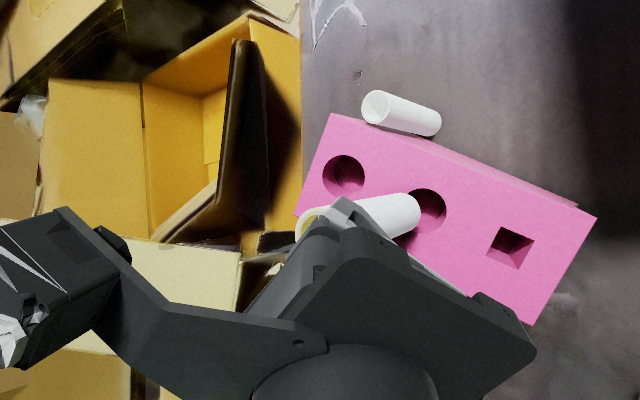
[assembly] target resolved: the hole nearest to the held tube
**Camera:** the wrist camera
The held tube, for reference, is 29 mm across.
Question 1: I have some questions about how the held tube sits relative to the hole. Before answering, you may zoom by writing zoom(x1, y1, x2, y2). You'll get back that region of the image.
zoom(340, 160, 490, 310)
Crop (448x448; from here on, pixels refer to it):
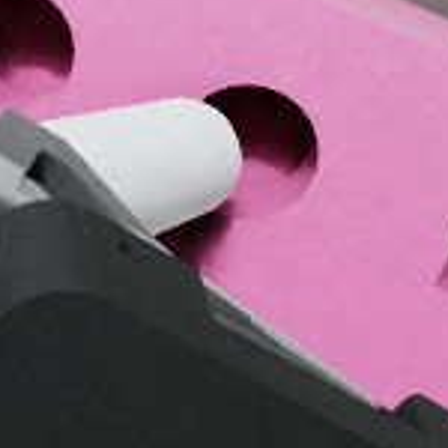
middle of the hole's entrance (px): (246, 152)
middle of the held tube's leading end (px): (182, 157)
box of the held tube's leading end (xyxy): [127, 98, 240, 216]
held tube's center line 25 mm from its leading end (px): (142, 169)
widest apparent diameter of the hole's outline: 141 px
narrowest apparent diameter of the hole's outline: 133 px
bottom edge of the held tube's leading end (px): (179, 215)
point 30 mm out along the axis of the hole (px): (242, 176)
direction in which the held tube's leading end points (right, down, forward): [0.54, -0.08, 0.84]
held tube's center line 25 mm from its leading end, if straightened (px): (173, 178)
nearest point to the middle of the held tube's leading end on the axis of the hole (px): (245, 160)
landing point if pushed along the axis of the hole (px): (186, 148)
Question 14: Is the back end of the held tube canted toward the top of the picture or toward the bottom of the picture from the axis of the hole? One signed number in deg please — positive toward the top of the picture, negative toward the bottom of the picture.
3
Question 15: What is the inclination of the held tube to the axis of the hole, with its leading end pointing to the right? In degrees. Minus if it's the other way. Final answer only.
16
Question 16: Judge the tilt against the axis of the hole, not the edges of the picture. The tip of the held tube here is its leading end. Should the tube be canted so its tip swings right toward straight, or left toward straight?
Left
